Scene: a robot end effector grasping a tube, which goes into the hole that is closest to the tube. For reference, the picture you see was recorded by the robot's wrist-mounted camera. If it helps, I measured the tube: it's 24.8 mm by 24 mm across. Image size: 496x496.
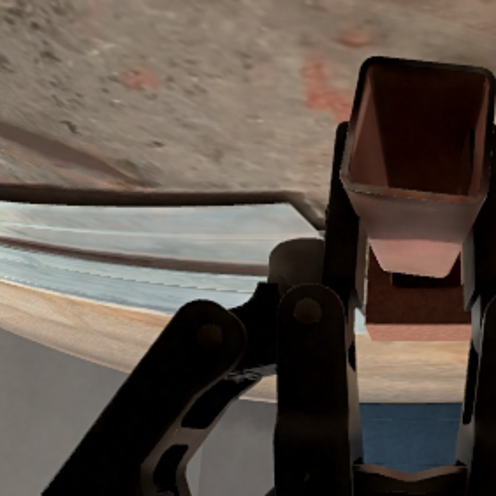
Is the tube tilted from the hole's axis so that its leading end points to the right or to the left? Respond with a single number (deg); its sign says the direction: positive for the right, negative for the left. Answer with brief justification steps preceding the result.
Leading end at (418, 239)
50 mm back along its center line: (419, 206)
If it were straight, that would be at (417, 176)
The difference has a component of 2.1 px to the right
At about 3.81 px/mm, that's 2.1 / 3.81 = 0.6 mm
Its rear end leans asin(0.6 / 50) = 1° that way, so its leading end points to the left
So: -1
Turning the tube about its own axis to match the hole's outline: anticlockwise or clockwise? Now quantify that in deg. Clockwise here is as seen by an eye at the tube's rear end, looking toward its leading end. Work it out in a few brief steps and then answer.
Across its leading end, its midline runs from (383, 235) to (453, 243)
Matched to the hole, that would run from (383, 239) to (453, 239)
So it's rolled about 7° clockwise
So: anticlockwise, 7°
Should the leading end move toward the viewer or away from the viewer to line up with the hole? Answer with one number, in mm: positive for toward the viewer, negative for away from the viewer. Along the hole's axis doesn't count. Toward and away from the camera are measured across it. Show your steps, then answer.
Leading end at (418, 239), hole at (427, 252)
Gap along the axis ≈ 14.1 mm
Pushed straight in, it lands at (418, 252)
Its miss has a component of 0.3 px toward the viewer
Scale that way ≈ 2.53 px/mm
Offset = 0.3 / 2.53 = 0.1 mm
So: -0.1
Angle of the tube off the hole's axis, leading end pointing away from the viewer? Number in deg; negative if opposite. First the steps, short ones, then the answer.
If it were straight, the tube would be seen about 20° from end-on
It's seen about 10° from end-on
Its rear end leans 20 - 10 = 10° toward the viewer, so its leading end points away from the viewer
So: +10
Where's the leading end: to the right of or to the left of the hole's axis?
left
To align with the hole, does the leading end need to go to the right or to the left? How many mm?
right, 3.2 mm
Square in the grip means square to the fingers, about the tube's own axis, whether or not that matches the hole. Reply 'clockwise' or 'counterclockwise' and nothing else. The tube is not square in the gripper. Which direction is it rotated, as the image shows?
clockwise
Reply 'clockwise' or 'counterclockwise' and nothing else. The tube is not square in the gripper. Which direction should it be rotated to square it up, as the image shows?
counterclockwise
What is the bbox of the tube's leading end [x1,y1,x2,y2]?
[378, 201, 456, 278]
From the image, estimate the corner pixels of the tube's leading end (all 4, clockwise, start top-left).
(388, 201), (456, 209), (448, 278), (378, 269)
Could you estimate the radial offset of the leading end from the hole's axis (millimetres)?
3.2 mm
